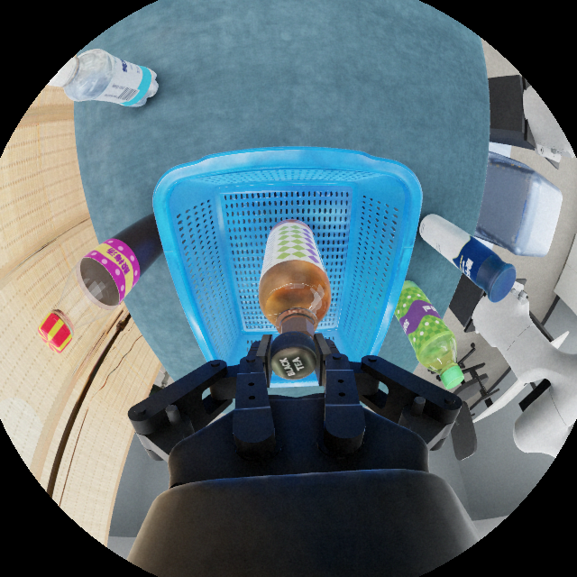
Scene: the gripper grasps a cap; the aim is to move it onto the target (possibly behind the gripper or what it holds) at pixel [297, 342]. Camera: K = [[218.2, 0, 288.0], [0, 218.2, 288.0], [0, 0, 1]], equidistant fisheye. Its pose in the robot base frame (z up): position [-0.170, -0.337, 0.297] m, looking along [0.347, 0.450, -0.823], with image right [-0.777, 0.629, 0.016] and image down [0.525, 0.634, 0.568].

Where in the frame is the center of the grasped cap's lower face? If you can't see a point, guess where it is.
(293, 349)
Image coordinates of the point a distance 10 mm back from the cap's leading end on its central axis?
(293, 358)
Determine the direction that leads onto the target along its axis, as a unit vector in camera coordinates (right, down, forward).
[-0.02, -0.57, 0.82]
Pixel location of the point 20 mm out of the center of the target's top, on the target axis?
(299, 365)
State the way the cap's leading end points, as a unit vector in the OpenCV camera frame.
[-0.01, -0.39, 0.92]
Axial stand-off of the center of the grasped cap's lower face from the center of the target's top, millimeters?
5.8 mm
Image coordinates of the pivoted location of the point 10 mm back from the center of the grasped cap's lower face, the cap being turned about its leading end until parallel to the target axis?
(293, 360)
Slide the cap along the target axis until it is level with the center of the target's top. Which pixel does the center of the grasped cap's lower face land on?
(292, 342)
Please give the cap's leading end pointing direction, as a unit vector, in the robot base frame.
[0.12, 0.17, -0.98]
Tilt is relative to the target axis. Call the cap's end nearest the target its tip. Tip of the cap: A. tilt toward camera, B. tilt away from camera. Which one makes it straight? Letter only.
A
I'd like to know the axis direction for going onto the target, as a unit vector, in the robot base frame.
[0.00, 0.00, -1.00]
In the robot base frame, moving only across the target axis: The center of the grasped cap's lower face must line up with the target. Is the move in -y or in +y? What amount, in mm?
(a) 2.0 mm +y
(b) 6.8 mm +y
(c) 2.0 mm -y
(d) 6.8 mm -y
a
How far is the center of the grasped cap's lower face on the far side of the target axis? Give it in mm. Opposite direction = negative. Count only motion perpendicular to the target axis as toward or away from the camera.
+0.1
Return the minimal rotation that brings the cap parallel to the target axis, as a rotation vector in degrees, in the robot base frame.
[-10, 7, 0]
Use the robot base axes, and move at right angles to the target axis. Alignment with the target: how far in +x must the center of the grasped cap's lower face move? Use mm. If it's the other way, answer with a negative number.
-3.0
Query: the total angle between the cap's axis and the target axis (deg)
12
